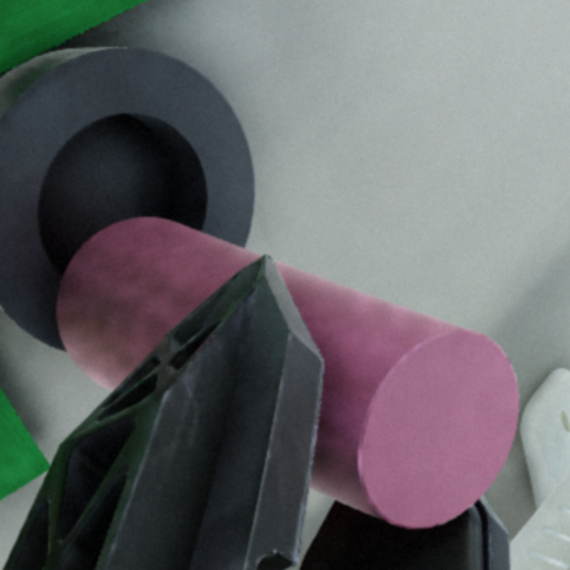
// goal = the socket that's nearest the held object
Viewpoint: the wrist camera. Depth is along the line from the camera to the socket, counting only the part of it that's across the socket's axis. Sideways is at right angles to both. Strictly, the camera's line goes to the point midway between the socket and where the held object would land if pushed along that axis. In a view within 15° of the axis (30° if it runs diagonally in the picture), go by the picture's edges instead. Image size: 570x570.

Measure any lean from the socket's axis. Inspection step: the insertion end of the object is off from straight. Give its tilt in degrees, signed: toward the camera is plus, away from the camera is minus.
-12.0°

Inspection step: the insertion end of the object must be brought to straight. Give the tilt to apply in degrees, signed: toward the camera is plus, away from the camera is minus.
12.0°

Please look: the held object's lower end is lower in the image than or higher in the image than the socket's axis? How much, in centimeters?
1.9 cm lower

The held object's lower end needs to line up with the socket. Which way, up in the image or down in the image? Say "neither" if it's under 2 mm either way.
up

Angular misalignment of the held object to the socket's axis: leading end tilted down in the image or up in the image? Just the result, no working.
down

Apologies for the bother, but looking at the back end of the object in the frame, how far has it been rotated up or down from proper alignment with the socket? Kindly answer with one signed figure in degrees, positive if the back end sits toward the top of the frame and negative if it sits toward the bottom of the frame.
+3.2°
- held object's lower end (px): (145, 306)
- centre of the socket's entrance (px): (126, 207)
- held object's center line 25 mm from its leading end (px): (186, 325)
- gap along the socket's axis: 1.1 cm
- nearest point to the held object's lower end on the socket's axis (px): (148, 216)
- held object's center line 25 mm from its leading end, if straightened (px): (203, 340)
